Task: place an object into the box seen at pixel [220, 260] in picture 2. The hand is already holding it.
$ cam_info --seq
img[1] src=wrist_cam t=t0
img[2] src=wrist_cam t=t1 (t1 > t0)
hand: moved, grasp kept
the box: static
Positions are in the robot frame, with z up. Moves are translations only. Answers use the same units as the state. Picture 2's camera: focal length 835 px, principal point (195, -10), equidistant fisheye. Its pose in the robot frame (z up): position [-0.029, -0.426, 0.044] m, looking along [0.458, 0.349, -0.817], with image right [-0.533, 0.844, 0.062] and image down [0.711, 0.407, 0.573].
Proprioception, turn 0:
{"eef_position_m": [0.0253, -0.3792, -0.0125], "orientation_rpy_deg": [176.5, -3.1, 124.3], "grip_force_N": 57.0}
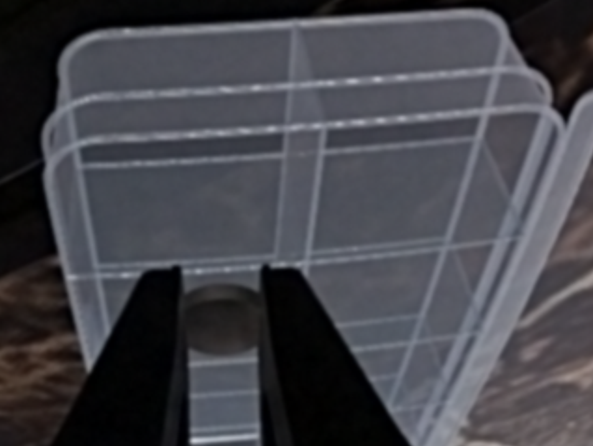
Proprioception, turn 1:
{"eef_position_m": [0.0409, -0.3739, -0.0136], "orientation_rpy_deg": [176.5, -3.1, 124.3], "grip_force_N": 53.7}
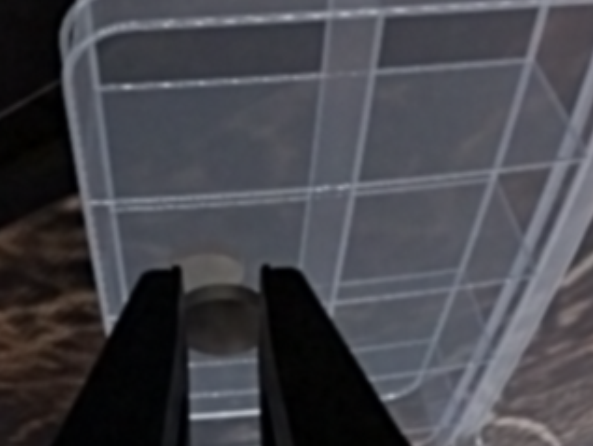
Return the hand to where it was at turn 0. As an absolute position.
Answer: [0.0253, -0.3792, -0.0125]

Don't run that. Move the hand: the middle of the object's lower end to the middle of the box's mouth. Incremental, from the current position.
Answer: [-0.0035, -0.0022, -0.0041]
